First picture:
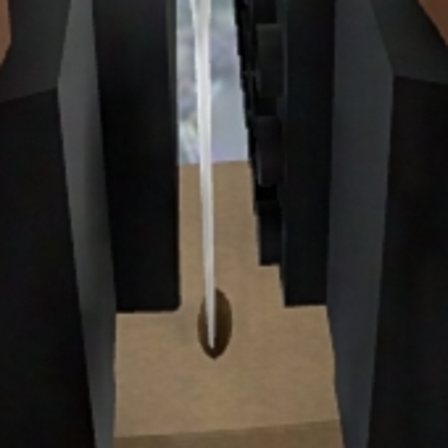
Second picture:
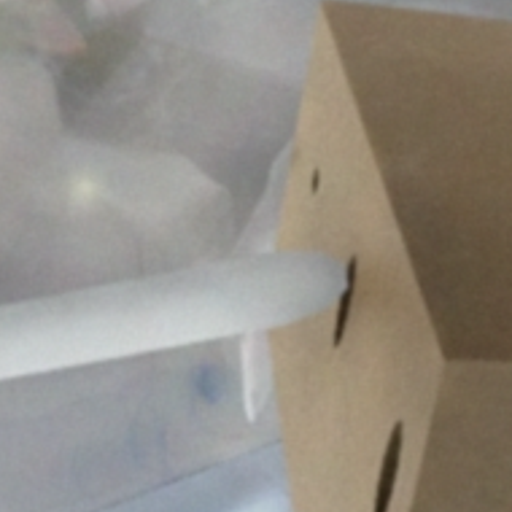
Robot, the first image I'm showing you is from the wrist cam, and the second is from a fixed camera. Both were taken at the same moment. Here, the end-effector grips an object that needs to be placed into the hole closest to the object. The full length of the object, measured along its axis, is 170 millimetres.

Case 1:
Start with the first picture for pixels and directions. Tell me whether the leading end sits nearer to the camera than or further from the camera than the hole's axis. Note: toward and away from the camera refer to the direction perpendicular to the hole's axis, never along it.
Nearer
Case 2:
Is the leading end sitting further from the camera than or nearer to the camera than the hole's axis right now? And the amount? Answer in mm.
Nearer, 2.9 mm
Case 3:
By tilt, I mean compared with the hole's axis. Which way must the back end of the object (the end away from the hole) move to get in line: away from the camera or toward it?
Toward it
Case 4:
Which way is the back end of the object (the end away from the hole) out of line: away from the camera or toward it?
Away from the camera
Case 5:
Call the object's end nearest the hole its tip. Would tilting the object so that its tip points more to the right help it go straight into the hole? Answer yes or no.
yes
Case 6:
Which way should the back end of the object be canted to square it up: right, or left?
It should be canted left.
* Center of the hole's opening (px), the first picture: (214, 322)
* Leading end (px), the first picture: (211, 341)
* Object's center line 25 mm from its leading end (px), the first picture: (204, 101)
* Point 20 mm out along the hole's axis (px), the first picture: (205, 172)
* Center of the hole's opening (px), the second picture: (345, 301)
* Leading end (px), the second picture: (346, 275)
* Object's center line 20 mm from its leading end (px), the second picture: (102, 323)
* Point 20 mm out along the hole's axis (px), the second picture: (100, 289)
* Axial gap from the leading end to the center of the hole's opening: 0.5 mm
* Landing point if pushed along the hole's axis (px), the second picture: (351, 275)
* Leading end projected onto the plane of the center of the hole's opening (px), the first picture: (211, 344)
